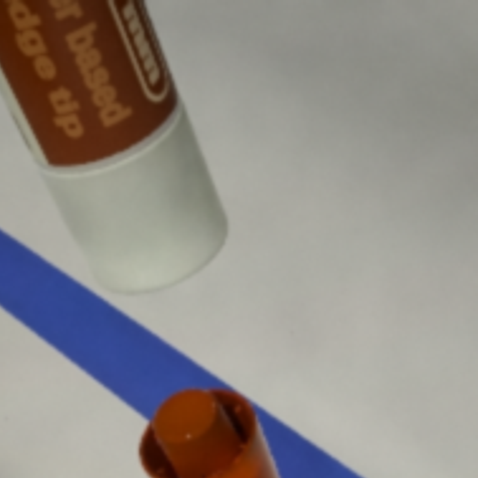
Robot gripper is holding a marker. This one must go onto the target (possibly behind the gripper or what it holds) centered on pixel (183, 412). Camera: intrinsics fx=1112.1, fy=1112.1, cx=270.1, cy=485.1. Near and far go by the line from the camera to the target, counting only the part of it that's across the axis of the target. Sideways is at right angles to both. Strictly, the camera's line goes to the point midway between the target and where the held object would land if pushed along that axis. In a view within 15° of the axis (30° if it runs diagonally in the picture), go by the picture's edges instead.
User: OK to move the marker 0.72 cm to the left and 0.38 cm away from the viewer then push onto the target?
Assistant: No. Swing the marker's top 2 degrees to the left and 4 degrees toward the viewer, pivoting on its lower end. Then make that move, and push it straight on.
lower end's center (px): (159, 247)
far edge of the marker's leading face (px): (140, 214)
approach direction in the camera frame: [0.29, 0.58, 0.76]
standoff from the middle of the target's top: 2.95 cm
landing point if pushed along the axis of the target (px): (238, 405)
